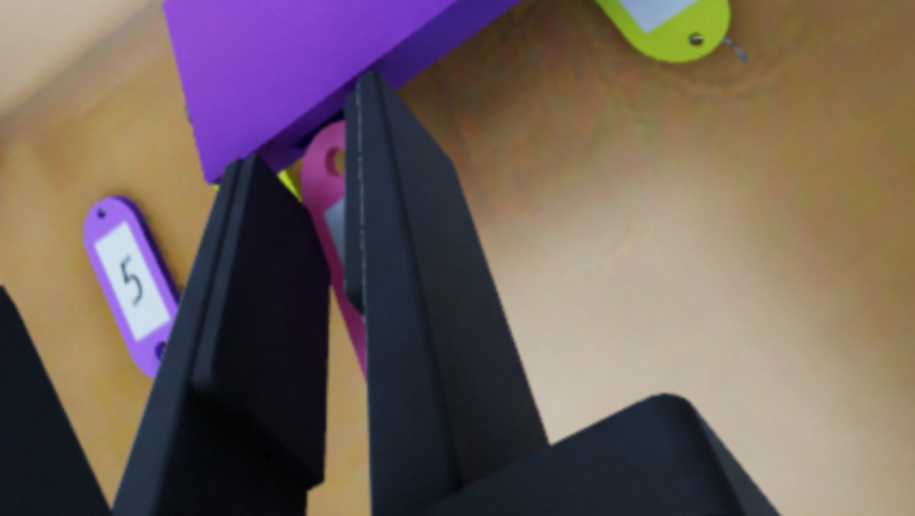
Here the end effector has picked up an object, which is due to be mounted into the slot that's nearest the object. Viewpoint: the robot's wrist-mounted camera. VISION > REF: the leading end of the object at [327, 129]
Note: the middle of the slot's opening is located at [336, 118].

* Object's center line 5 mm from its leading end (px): [338, 154]
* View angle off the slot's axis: 68 deg
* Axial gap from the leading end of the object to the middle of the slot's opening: 0.2 cm
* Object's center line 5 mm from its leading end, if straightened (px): [337, 154]
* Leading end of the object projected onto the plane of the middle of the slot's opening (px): [324, 121]

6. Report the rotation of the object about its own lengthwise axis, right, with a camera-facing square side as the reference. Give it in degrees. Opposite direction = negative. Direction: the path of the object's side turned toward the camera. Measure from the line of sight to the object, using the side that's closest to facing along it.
-35

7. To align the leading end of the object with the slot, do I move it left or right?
Right

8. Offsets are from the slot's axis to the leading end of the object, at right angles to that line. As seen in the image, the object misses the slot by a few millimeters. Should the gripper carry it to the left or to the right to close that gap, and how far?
To the right, 2 mm
